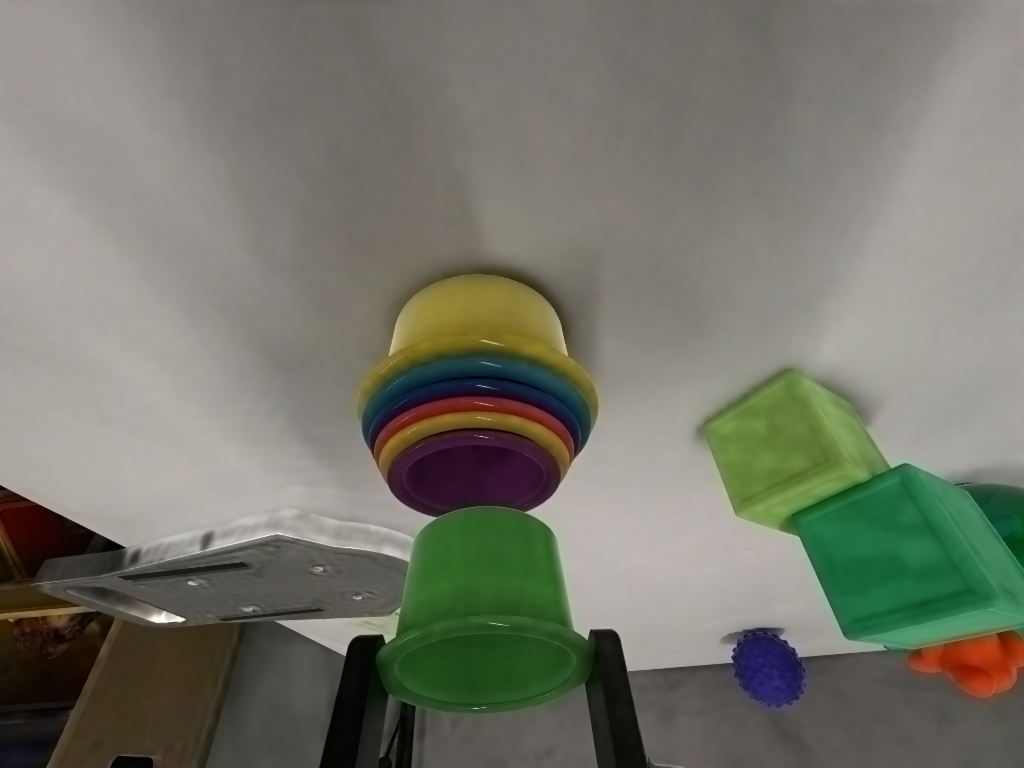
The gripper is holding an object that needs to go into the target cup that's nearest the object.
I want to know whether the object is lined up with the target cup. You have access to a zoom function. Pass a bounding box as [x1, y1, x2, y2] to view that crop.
[300, 380, 640, 720]
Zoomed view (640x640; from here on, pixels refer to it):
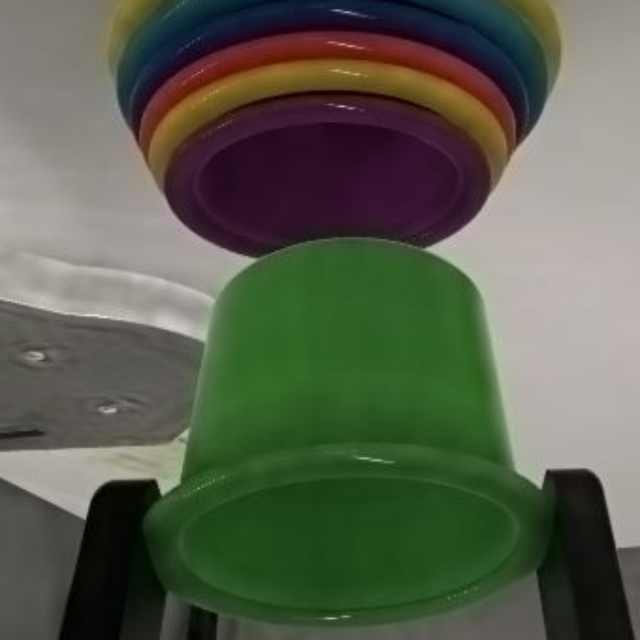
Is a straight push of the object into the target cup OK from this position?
No. Swing the object's tail end 10.9° away from the camera, pivoting on its leading end. Move the object 3.2 mm left and 1.7 mm away from the camera. Then push it straight in.
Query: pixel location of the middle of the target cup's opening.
(329,200)
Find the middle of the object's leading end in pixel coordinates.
(349,311)
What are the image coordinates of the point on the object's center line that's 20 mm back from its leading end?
(349,432)
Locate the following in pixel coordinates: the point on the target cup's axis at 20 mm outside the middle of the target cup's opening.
(329,307)
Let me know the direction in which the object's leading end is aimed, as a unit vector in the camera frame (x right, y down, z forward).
[-0.05, -0.62, 0.78]
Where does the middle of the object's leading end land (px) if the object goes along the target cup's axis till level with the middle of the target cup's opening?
(347,195)
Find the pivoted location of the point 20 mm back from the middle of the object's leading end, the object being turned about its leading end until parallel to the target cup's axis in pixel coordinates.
(351,442)
